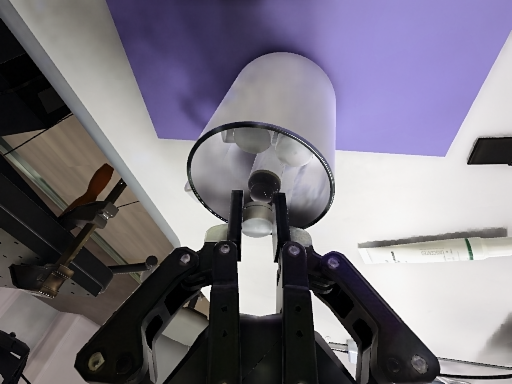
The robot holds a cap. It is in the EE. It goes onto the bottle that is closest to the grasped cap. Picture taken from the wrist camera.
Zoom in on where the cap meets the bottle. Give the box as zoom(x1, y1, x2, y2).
zoom(210, 150, 310, 250)
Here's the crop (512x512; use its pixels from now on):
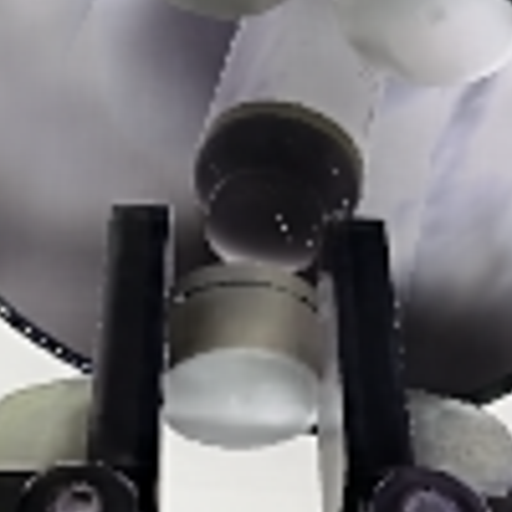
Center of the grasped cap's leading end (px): (239, 316)
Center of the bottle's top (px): (261, 234)
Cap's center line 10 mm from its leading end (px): (240, 379)
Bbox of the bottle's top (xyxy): [204, 191, 320, 275]
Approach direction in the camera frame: [0.21, -0.70, 0.69]
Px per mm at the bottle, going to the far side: 5.0
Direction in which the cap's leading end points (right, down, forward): [0.00, -0.73, 0.69]
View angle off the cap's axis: 51°
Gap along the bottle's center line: 16 mm
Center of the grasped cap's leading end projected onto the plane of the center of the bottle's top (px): (264, 227)
